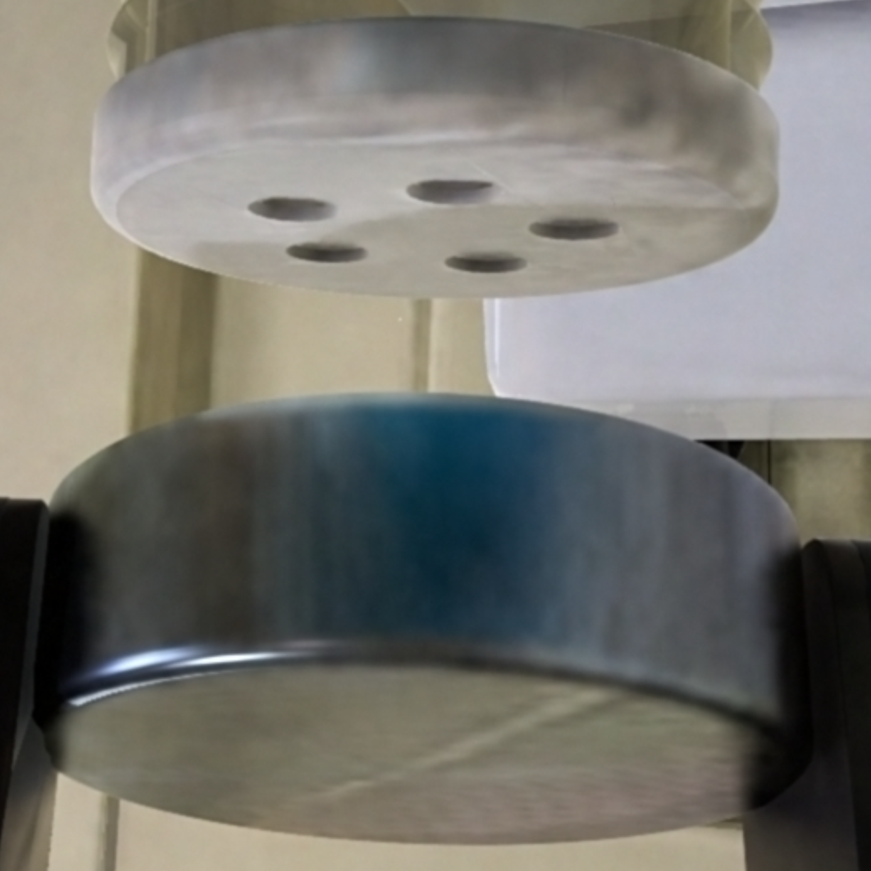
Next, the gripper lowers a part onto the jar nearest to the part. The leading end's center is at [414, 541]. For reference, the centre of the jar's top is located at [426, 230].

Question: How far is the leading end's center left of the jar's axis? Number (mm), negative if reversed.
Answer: 0.0
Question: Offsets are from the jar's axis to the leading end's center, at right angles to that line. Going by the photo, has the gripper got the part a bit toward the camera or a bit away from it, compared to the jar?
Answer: A bit away from the camera, 8.8 mm.
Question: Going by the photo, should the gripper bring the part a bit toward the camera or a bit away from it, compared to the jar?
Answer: A bit toward the camera, 8.8 mm.
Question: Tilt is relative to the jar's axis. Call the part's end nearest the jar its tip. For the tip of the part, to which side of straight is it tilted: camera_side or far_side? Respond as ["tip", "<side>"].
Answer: ["tip", "far_side"]
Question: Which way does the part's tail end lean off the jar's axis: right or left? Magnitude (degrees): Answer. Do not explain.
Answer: 1° right
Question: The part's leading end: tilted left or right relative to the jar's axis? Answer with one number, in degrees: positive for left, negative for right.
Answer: 1
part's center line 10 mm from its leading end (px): [410, 702]
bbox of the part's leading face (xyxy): [47, 386, 798, 650]
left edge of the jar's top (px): [91, 222]
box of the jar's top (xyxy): [90, 125, 776, 303]
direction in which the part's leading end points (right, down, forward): [0.06, -0.92, 0.40]
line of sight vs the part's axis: 70°
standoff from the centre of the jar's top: 17.1 mm
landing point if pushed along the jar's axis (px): [424, 266]
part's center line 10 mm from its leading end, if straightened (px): [408, 708]
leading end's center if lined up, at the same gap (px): [415, 528]
